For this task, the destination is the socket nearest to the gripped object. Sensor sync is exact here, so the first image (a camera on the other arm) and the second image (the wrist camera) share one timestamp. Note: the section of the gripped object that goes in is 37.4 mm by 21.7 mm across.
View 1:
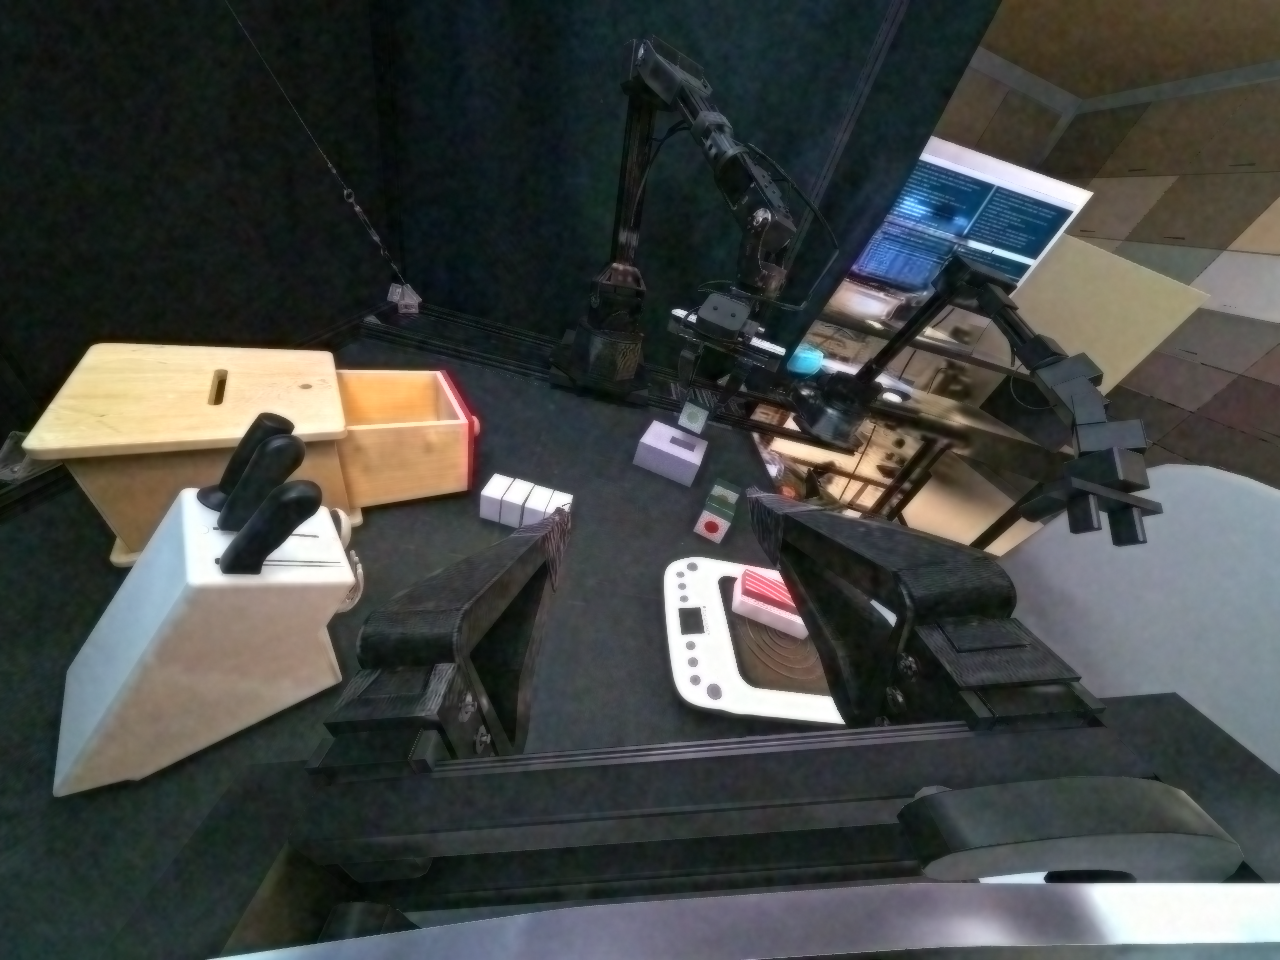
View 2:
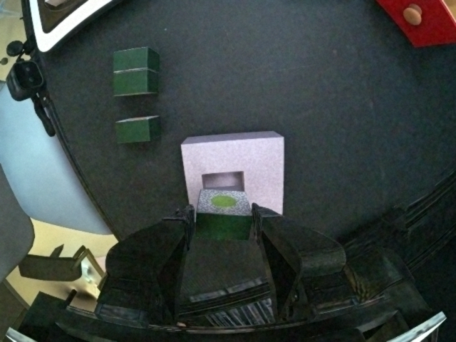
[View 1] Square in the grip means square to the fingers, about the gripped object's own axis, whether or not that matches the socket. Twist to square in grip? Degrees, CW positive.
-4°

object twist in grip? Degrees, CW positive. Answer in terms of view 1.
+4°

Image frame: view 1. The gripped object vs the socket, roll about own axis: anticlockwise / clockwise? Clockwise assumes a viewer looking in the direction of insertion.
clockwise

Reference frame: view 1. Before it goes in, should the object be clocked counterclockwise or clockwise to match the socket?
counterclockwise

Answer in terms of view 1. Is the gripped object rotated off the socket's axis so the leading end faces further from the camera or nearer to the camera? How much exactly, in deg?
nearer, 1 degree
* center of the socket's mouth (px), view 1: [682, 443]
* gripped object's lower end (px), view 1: [690, 427]
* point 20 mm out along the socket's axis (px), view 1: [687, 432]
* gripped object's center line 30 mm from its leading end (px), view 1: [697, 409]
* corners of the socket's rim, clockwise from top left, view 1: [672, 435], [696, 445], [693, 452], [669, 442]
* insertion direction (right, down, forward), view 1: [-0.27, 0.78, 0.57]
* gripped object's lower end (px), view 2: [222, 201]
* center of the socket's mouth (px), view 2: [223, 184]
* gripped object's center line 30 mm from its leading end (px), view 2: [222, 221]
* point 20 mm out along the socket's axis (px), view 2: [223, 192]
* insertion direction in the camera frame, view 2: [-0.03, -0.32, 0.95]
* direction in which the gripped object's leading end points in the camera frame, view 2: [-0.04, -0.34, 0.94]
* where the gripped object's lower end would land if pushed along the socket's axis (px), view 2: [222, 187]
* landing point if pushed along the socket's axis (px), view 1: [684, 443]

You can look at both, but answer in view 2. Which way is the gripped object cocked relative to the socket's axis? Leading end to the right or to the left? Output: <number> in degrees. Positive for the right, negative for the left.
0
